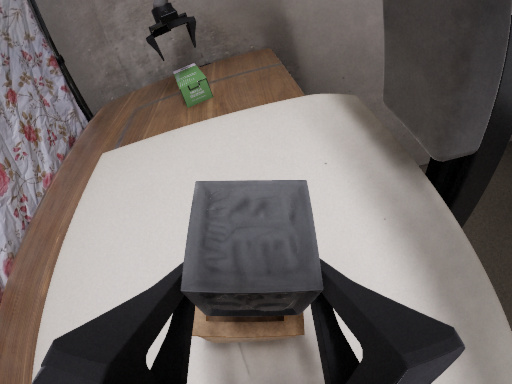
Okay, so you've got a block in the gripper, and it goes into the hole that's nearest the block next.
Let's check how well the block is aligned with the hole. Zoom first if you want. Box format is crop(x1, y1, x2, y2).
crop(160, 190, 340, 370)
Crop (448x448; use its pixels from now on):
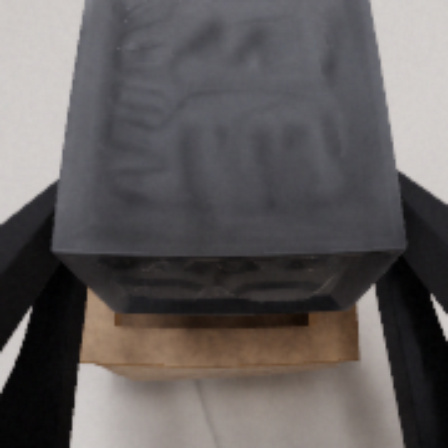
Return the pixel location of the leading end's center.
(230, 206)
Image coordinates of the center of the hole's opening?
(215, 231)
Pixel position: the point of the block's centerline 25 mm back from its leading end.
(229, 166)
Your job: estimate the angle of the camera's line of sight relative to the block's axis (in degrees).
19
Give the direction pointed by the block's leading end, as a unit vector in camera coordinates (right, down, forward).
[0.00, 0.61, 0.79]
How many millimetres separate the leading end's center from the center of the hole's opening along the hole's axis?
Can't tell exactly from nearly end-on: about 21 to 41 mm. A side view would help.
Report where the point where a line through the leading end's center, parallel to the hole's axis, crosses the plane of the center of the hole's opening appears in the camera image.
(224, 230)
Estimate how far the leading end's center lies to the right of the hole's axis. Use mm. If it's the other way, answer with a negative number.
2.6
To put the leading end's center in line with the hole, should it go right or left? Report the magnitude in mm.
2.6 mm left
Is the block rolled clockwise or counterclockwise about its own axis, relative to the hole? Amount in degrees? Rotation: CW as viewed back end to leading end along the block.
1° clockwise
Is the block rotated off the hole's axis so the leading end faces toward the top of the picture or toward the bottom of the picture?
down
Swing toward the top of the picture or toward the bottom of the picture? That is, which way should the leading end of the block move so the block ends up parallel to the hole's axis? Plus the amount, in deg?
8° up
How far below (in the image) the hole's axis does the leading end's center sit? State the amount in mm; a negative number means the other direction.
-0.4
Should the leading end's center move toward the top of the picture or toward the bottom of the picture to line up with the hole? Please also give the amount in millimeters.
0.4 mm down
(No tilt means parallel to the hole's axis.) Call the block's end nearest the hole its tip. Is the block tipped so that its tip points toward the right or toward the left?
Its tip points toward the right.
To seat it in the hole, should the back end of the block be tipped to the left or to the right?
right
